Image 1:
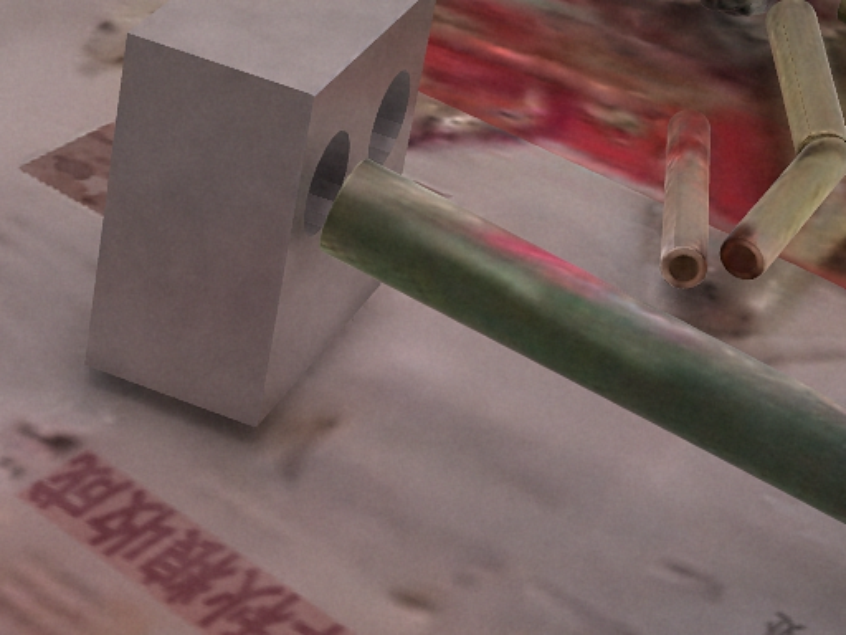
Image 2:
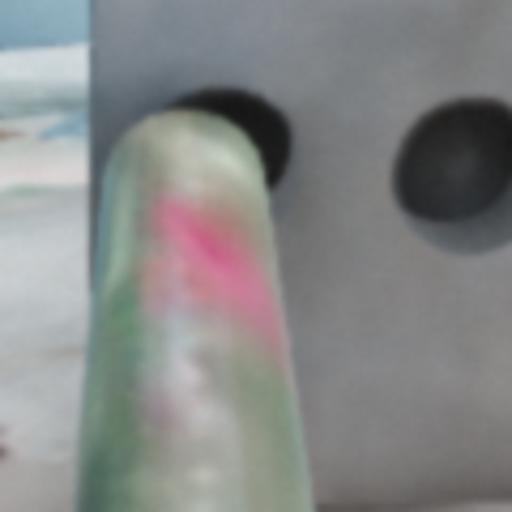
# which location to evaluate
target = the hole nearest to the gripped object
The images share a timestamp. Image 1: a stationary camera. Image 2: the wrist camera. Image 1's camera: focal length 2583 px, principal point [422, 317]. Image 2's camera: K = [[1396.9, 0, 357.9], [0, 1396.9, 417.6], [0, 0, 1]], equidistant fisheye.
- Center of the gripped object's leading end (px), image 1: [342, 203]
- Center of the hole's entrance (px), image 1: [327, 183]
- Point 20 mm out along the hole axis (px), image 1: [413, 212]
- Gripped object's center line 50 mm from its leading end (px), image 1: [552, 312]
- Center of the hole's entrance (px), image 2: [219, 169]
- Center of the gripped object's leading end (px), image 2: [184, 182]
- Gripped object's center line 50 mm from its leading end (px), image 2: [187, 363]
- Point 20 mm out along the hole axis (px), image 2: [225, 203]
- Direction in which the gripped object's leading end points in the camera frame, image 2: [-0.12, -0.53, 0.84]
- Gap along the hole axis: 5.9 mm
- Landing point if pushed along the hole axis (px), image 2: [183, 173]
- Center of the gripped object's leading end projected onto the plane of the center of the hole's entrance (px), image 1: [317, 195]
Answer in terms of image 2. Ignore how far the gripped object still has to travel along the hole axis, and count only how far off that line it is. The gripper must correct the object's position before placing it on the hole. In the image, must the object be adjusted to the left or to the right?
To the right
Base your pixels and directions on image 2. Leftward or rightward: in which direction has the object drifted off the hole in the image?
Leftward
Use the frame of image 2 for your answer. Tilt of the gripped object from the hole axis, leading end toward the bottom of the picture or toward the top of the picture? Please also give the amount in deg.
Up, 9°
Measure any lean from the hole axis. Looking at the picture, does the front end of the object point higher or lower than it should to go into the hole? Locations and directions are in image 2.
higher
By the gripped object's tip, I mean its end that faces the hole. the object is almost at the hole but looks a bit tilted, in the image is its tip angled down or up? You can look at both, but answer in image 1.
its tip is angled up.
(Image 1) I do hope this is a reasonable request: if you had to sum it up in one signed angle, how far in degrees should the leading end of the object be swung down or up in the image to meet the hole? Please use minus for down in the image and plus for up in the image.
-8°
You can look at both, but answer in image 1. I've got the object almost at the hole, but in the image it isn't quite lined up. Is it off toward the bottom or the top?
bottom
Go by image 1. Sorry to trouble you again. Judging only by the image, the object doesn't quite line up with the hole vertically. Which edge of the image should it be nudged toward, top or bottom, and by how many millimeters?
Top, 3.0 mm
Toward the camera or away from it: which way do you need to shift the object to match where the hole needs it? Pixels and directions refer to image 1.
Away
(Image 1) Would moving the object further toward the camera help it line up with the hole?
No
